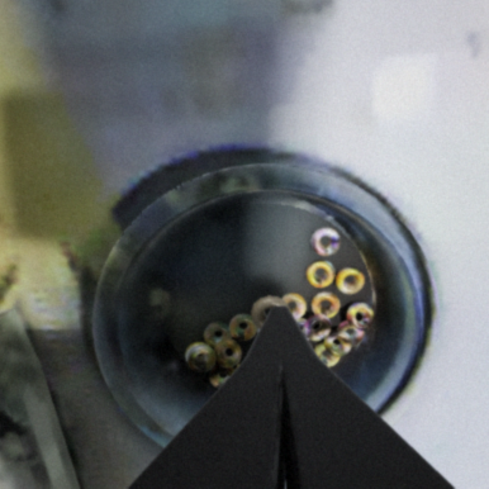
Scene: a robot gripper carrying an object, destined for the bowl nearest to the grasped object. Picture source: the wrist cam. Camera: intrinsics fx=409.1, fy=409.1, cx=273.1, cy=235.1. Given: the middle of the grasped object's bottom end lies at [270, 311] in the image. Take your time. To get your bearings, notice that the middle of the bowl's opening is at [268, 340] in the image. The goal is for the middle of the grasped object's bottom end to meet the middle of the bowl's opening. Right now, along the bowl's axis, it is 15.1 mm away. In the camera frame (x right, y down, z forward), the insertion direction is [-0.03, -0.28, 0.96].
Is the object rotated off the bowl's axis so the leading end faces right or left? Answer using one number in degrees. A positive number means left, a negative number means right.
-1

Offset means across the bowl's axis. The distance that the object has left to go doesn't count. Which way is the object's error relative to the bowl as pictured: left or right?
Right

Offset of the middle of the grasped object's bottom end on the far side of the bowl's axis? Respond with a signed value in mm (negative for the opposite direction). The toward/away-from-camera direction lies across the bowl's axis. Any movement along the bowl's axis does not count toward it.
-18

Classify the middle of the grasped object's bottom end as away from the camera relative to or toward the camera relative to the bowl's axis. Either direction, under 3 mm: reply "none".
toward

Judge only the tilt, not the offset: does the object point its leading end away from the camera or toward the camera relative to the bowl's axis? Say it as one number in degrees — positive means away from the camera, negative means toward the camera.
-2

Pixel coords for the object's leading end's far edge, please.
[271, 328]

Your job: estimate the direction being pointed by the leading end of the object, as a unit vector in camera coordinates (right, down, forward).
[-0.02, -0.32, 0.95]

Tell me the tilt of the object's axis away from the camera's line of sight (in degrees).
29

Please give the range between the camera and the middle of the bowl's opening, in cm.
14.3 cm

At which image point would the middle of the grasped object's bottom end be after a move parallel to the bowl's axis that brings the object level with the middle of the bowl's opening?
[269, 290]
